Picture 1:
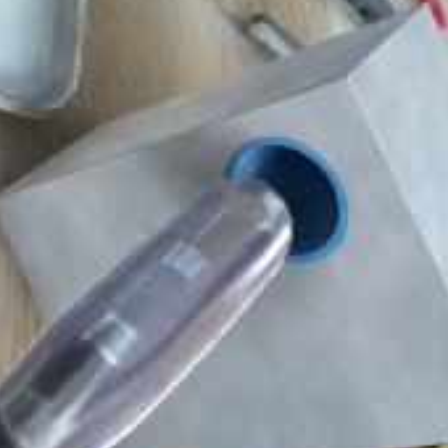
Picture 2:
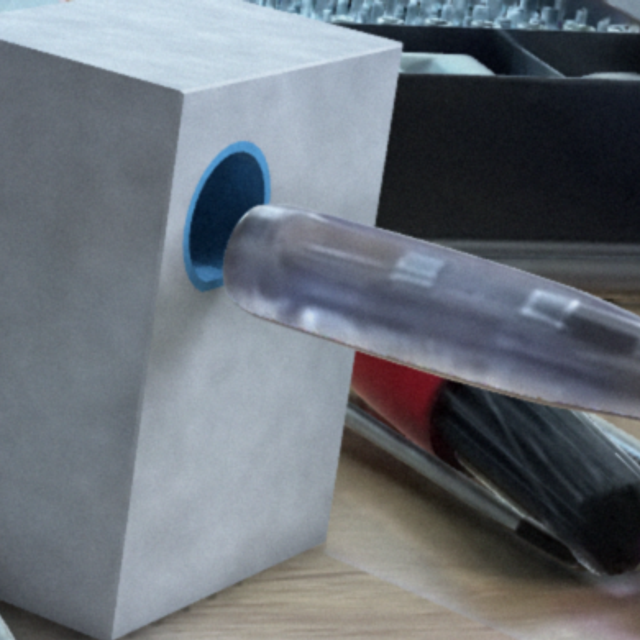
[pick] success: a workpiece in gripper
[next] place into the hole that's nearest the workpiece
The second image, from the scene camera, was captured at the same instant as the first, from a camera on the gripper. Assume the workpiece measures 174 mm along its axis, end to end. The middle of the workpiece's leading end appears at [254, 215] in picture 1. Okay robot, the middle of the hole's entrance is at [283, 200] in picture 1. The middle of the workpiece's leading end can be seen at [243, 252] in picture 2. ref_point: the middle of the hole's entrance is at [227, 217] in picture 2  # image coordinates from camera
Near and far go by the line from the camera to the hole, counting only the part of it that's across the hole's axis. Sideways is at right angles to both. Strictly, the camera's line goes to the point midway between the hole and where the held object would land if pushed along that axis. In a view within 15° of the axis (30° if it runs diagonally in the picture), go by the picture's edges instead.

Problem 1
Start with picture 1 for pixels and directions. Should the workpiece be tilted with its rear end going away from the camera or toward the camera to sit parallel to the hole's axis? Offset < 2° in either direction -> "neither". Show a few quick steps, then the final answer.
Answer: If it were straight, the workpiece would be seen about 36° from end-on
It's seen about 35° from end-on
Its rear end leans 36 - 35 = 1° toward the camera, so its leading end points away from the camera
So: neither

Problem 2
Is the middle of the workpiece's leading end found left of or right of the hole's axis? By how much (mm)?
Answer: left, 1.7 mm

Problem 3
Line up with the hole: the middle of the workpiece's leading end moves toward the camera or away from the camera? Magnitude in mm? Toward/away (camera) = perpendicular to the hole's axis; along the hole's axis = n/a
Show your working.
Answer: Picture 1: leading end at [254, 215], hole at [283, 200]
Picture 2: leading end at [243, 252], hole at [227, 217]
Let g be the gap along the axis, d the offset away from picture 1's camera, and s the offset to the right in picture 1
s ≈ -1.7 mm
In picture 1 it looks 5.2 mm out along the axis: 0.57 g + 0.82 d + 0.01 s = 5.2
In picture 2 it looks 3.7 mm out along the axis: 0.87 g + 0.33 d + 0.37 s = 3.7
Solving: g = 3.5 mm, d = 3.9 mm
So: toward, 3.9 mm
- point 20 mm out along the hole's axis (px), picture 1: [231, 254]
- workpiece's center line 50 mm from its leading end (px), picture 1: [92, 373]
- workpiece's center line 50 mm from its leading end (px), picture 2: [549, 345]
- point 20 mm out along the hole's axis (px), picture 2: [345, 253]
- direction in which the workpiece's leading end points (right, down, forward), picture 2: [-0.81, -0.26, 0.52]
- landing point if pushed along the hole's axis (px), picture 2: [223, 245]
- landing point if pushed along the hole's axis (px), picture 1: [262, 206]
